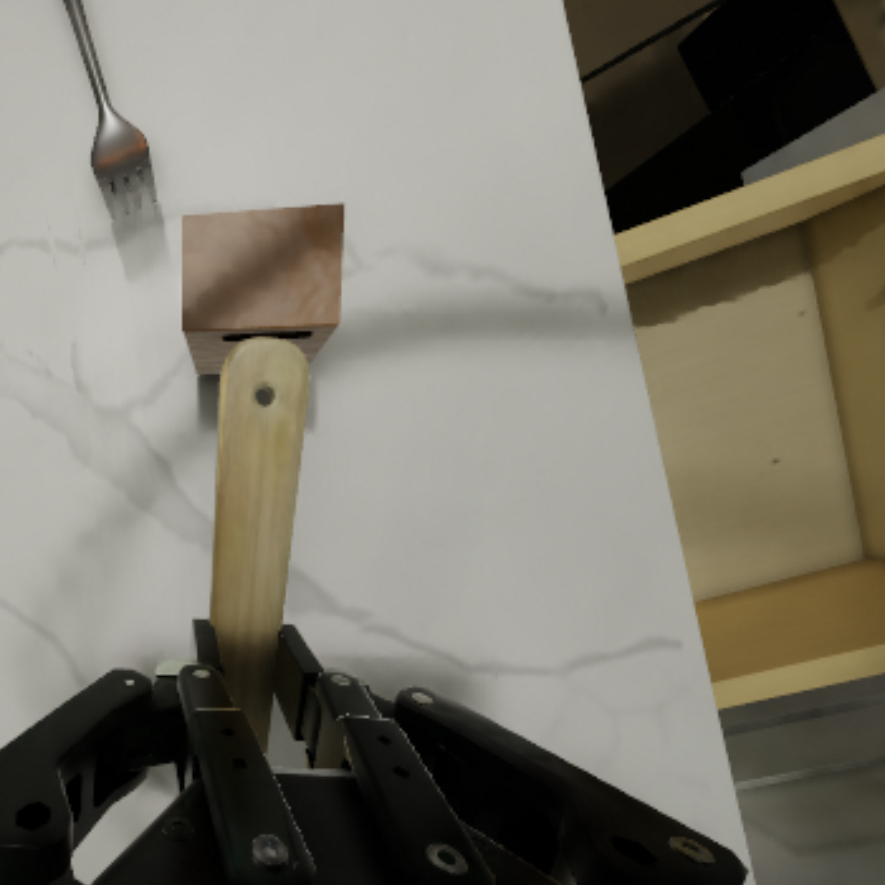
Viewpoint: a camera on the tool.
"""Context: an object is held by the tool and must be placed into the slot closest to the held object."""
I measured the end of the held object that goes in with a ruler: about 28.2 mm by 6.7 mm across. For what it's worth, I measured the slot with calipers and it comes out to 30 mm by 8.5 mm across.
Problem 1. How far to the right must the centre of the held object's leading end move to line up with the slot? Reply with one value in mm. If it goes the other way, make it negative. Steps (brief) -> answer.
Leading end at x=268, y=338, slot at x=266, y=336
Gap along the axis ≈ 3.9 mm
Pushed straight in, it lands at x=268, y=325
Its miss has a component of 1.5 px to the right
Scale that way ≈ 3.15 px/mm
Offset = 1.5 / 3.15 = 0.5 mm
So: -0.5
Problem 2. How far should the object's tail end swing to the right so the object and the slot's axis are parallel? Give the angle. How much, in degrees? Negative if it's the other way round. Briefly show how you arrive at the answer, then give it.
Leading end at x=268, y=338
50 mm back along its center line: x=253, y=498
If it were straight, that would be at x=264, y=498
The difference has a component of 11.0 px to the left
At about 3.08 px/mm, that's 11.0 / 3.08 = 3.6 mm
Its tail end leans asin(3.6 / 50) = 4° that way, so its leading end points to the right
So: 4
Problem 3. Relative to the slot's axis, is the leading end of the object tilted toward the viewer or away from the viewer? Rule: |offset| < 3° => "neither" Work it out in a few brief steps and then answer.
If it were straight, the object would be seen about 75° from end-on
It's seen about 75° from end-on
Its tail end leans 75 - 75 = 0°
So: neither
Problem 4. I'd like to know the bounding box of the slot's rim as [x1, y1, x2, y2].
[221, 331, 313, 341]
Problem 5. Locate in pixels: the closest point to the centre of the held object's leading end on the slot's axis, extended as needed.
x=266, y=348
